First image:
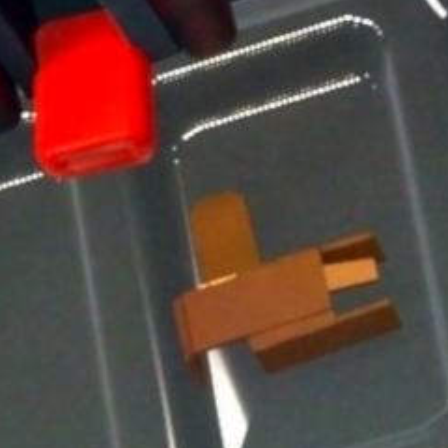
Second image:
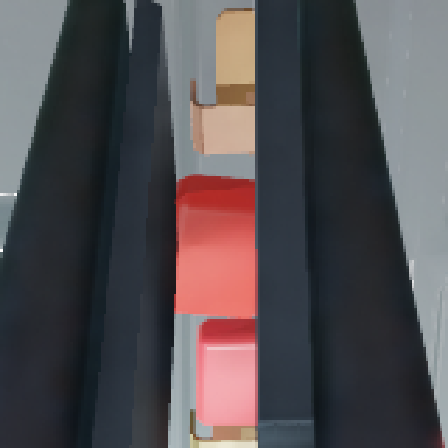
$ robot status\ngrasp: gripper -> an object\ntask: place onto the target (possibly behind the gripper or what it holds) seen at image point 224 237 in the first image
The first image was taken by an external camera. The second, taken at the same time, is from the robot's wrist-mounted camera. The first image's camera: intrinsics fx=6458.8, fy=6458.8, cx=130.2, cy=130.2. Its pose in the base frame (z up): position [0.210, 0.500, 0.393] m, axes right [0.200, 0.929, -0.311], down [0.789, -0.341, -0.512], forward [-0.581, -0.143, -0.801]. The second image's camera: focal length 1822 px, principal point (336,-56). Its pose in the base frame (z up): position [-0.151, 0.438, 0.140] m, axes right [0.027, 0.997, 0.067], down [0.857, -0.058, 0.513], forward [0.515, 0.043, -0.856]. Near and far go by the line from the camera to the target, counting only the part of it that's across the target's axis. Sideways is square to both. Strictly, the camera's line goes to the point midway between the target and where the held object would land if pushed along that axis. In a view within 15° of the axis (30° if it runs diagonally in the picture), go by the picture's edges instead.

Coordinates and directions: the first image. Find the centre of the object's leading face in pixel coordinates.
(104,106)
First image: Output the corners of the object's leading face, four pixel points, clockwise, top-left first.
(49,52), (154,28), (160,162), (53,185)
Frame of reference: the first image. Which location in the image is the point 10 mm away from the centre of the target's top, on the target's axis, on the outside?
(182,169)
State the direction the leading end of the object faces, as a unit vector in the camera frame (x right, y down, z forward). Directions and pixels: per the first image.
[0.33, 0.49, 0.81]
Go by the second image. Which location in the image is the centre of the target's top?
(240,48)
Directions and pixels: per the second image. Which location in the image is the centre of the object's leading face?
(219,225)
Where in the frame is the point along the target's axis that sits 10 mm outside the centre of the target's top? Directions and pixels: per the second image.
(243,115)
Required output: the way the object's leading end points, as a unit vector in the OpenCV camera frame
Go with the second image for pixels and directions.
[-0.04, -0.53, 0.85]
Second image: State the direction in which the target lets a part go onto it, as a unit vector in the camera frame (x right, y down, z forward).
[-0.07, -0.51, 0.86]
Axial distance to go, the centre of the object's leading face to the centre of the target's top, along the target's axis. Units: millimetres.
22.5 mm
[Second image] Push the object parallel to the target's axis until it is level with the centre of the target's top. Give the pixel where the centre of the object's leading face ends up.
(216,63)
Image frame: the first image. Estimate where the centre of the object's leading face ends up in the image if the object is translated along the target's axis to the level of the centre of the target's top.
(200,263)
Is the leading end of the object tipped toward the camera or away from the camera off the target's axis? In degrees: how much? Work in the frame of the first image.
away, 0.6°
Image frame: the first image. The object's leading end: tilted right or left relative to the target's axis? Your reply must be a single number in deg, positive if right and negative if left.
1.7
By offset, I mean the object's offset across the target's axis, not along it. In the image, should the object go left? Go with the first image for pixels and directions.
No
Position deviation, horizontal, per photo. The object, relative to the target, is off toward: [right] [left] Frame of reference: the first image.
Left
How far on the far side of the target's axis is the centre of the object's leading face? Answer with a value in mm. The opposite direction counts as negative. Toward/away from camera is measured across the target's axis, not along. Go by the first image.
-0.9
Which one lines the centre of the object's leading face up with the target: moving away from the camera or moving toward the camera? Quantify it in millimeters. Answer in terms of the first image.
away, 0.9 mm
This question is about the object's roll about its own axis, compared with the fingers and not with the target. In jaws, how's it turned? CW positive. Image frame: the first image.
+9.9°
